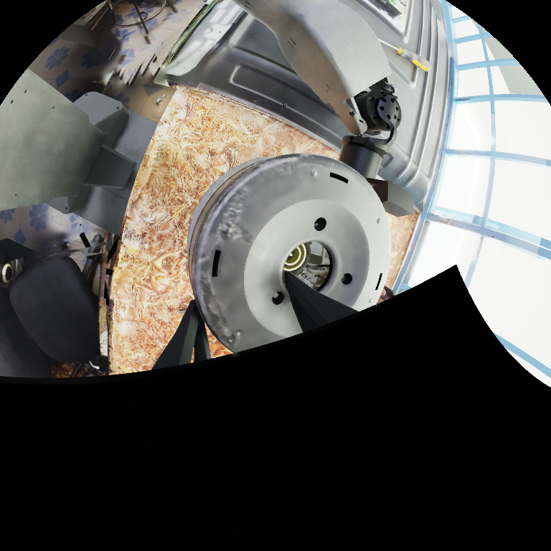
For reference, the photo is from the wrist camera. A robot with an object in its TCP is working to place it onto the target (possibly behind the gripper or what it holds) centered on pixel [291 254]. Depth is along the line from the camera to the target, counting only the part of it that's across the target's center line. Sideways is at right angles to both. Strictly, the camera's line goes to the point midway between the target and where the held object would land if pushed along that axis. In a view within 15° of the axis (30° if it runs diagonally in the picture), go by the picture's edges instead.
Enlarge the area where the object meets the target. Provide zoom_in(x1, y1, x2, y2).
zoom_in(140, 160, 400, 420)
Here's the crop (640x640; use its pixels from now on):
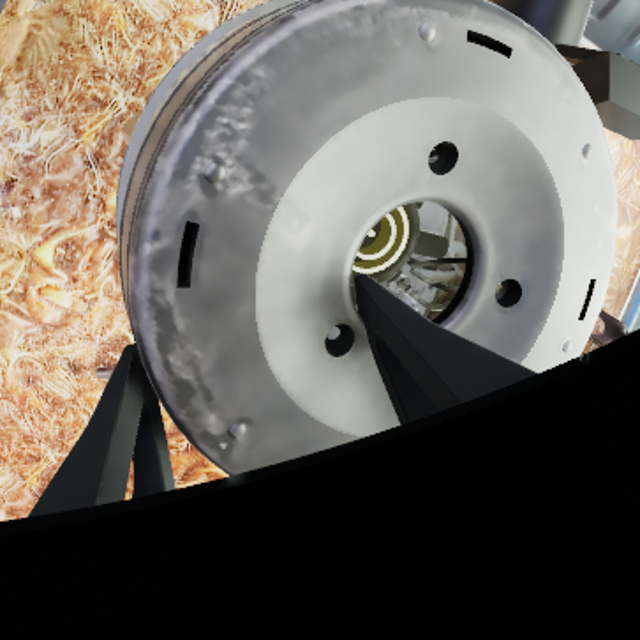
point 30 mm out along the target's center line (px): [420, 263]
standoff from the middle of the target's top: 0.38 cm
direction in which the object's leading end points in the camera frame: [-0.37, -0.32, 0.88]
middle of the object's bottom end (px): [382, 251]
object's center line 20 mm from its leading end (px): [414, 271]
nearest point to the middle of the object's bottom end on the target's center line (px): [377, 236]
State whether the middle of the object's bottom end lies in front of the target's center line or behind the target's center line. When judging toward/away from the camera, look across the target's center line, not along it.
behind
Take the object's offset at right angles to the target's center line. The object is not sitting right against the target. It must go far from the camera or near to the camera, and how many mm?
Near to the camera, by 4.3 mm.
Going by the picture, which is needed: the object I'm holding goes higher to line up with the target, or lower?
higher
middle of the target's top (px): [371, 233]
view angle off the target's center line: 29 deg
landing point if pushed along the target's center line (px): [376, 248]
